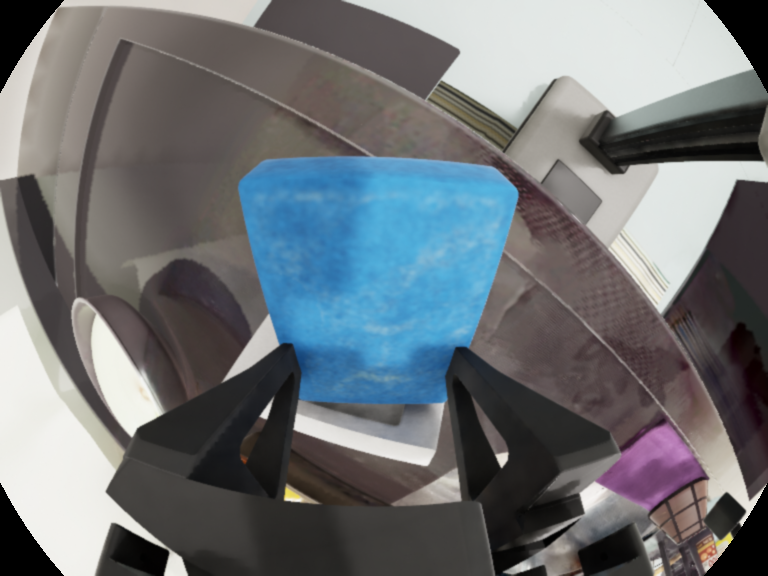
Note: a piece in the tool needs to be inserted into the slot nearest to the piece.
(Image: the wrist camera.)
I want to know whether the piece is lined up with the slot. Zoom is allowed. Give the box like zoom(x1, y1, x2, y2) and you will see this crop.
zoom(140, 60, 550, 470)
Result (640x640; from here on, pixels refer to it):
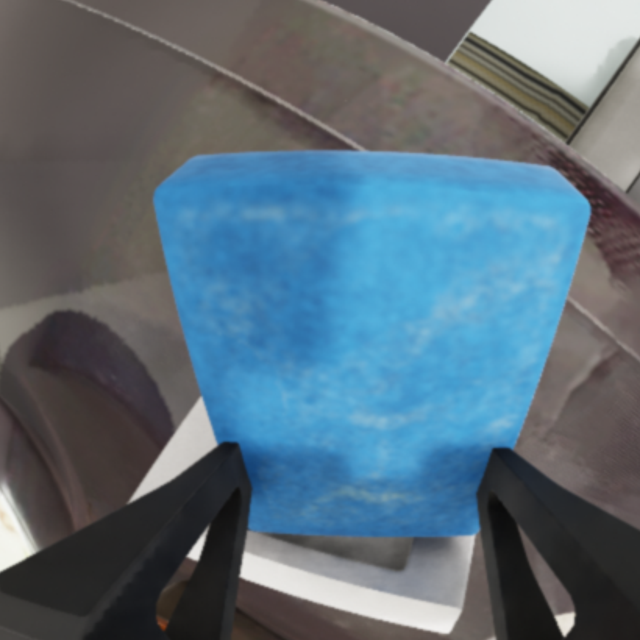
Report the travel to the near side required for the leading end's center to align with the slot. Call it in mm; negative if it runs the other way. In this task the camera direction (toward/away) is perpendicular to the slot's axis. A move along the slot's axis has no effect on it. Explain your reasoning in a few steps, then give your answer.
Leading end at (363, 511), slot at (301, 511)
Gap along the axis ≈ 7.5 mm
Pushed straight in, it lands at (363, 522)
Its miss has a component of 17.5 px to the near side
Scale that way ≈ 2.52 px/mm
Offset = 17.5 / 2.52 = 6.9 mm
=> -6.9
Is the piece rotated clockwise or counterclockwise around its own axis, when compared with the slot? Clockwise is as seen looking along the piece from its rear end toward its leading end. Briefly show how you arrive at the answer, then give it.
Across its leading end, its midline runs from (253, 505) to (473, 510)
Matched to the slot, that would run from (261, 482) to (473, 535)
So it's rolled about 15° counterclockwise
=> counterclockwise
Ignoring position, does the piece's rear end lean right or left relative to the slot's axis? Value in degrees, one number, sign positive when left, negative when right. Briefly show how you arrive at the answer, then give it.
Leading end at (363, 511)
50 mm back along its center line: (366, 404)
If it were straight, that would be at (362, 405)
The difference has a component of 3.9 px right
At about 4.14 px/mm, that's 3.9 / 4.14 = 0.9 mm
Its rear end leans asin(0.9 / 50) = 1° that way, so its leading end points left
=> -1
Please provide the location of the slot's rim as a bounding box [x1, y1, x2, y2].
[188, 455, 421, 573]
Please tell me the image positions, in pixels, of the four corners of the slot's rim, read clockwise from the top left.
(220, 455), (421, 507), (404, 573), (188, 509)
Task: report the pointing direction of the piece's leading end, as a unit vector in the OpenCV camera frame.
[-0.04, 0.76, 0.65]
